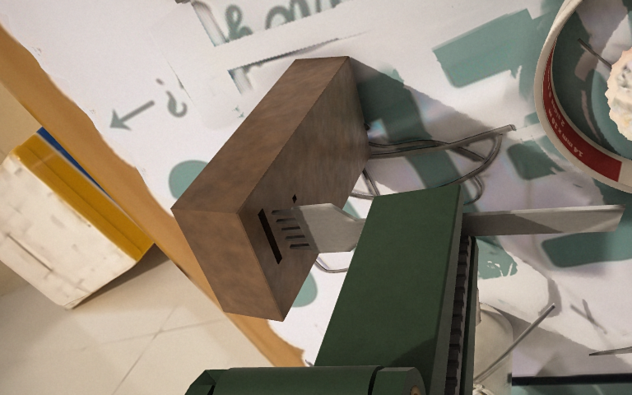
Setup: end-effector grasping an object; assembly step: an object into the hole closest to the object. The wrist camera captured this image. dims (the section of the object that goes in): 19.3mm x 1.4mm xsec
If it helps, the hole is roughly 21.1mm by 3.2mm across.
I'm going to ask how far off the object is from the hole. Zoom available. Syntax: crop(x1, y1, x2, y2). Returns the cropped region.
crop(240, 140, 390, 290)
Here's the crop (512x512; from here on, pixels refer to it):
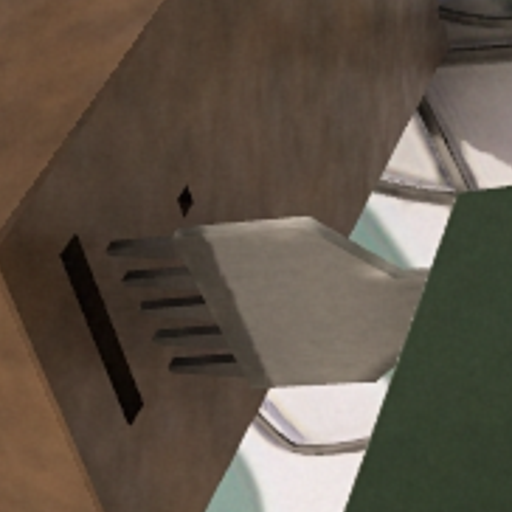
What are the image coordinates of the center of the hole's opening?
(103, 333)
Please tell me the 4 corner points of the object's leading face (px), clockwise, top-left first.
(104, 240), (175, 364), (170, 373), (98, 250)
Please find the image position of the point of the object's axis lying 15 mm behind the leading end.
(281, 303)
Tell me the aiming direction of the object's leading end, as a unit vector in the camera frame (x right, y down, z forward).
[-0.86, 0.06, 0.51]
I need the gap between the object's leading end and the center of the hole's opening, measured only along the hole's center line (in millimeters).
1.5
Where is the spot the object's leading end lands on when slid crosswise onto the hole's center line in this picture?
(117, 334)
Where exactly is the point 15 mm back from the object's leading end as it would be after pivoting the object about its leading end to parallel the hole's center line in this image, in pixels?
(287, 321)
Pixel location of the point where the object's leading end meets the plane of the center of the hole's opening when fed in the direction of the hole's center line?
(123, 307)
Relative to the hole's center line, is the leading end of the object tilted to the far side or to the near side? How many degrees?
4.8 degrees to the far side
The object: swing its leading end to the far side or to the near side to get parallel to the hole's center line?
Near side
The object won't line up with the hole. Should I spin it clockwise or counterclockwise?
Spin it 2.7° clockwise.
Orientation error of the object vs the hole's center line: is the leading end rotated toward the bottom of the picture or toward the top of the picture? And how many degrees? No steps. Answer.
5.8 degrees down
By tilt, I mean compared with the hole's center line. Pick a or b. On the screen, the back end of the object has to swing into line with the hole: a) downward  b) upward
a
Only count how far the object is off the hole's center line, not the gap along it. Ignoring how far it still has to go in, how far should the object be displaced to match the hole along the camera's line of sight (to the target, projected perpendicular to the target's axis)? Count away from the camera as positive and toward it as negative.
-3.2 mm
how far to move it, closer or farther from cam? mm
closer, 3.2 mm
